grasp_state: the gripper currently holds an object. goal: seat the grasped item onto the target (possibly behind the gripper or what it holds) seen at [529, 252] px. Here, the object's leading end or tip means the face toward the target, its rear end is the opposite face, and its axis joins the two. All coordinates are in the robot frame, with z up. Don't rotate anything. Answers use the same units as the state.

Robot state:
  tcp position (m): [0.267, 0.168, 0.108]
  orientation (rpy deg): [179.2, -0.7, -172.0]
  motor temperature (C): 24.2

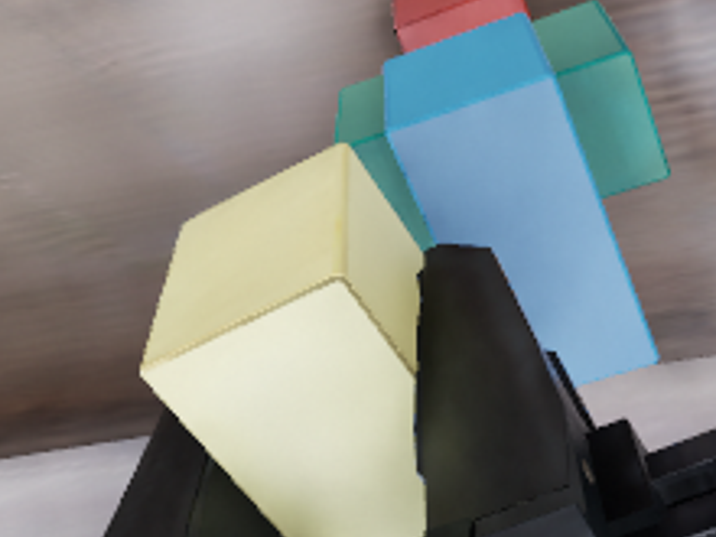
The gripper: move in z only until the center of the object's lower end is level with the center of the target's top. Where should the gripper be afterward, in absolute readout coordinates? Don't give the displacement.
[0.267, 0.168, 0.092]

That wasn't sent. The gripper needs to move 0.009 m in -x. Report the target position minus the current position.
[-0.009, 0.000, 0.000]
